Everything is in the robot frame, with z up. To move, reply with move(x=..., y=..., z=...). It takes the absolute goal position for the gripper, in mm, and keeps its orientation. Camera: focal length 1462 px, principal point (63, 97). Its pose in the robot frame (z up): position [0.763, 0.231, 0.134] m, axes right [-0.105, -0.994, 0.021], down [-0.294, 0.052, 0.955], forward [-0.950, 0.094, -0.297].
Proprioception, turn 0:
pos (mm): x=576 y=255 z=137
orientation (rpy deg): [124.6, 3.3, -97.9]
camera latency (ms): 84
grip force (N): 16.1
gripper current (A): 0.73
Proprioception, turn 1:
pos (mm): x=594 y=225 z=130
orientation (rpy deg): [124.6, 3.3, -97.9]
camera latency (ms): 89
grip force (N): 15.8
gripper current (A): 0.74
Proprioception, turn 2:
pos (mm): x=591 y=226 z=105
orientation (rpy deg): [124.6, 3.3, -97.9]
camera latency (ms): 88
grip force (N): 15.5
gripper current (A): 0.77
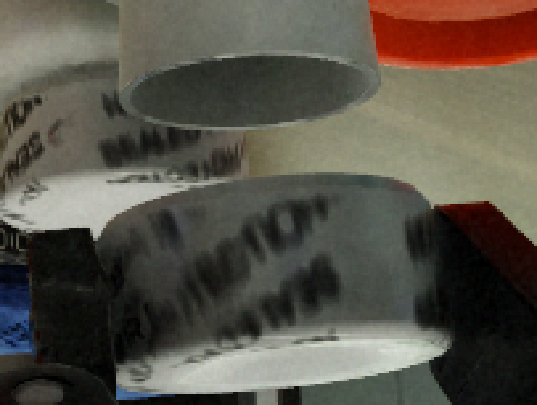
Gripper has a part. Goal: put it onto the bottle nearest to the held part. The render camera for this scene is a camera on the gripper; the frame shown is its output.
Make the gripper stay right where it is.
move(x=591, y=226, z=105)

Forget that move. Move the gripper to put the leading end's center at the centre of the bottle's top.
move(x=591, y=227, z=90)
